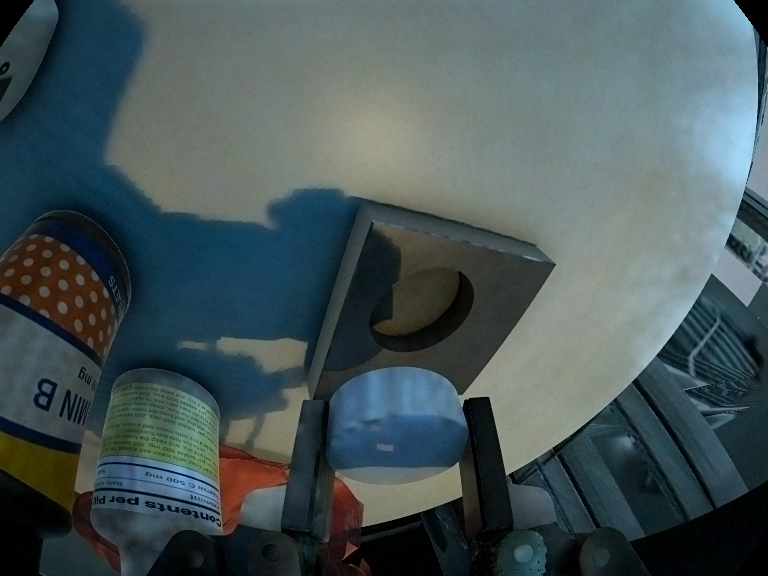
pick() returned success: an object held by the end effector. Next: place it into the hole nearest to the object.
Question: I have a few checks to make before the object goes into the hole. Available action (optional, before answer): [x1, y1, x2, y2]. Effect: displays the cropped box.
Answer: [190, 160, 570, 540]
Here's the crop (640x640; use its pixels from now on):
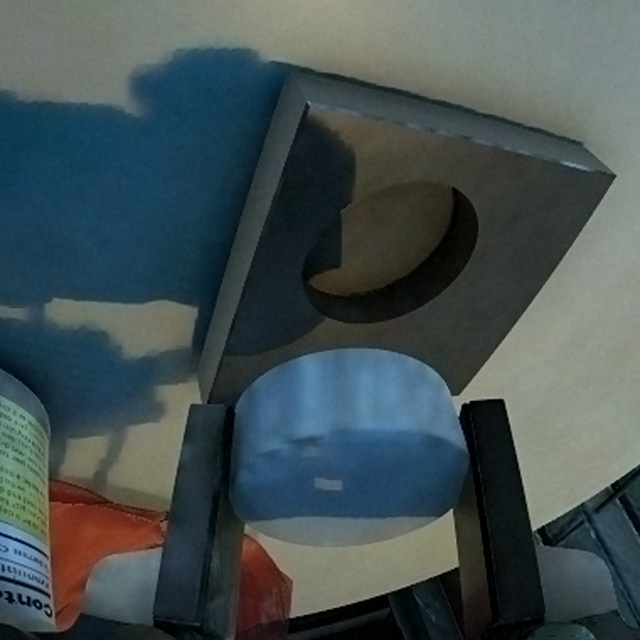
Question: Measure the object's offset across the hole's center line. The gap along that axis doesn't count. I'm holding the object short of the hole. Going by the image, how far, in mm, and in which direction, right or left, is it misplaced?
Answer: 22.2 mm, left
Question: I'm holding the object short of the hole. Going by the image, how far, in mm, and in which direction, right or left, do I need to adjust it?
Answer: 22.2 mm, right
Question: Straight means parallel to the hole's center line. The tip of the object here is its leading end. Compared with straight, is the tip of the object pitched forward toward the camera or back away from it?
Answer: The tip is pitched back away from the camera.
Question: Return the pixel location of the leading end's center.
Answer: (343, 425)
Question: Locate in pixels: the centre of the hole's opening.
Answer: (394, 259)
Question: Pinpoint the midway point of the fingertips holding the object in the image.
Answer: (349, 430)
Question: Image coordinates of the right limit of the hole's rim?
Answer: (477, 220)
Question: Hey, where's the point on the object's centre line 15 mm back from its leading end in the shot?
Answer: (353, 496)
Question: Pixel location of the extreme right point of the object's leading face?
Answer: (449, 392)
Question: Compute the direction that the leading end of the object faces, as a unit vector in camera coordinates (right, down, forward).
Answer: [-0.08, -0.50, 0.86]
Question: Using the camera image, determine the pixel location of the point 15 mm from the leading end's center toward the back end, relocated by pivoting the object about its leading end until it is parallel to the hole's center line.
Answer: (371, 499)
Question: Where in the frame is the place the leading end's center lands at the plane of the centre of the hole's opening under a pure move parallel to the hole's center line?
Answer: (300, 304)
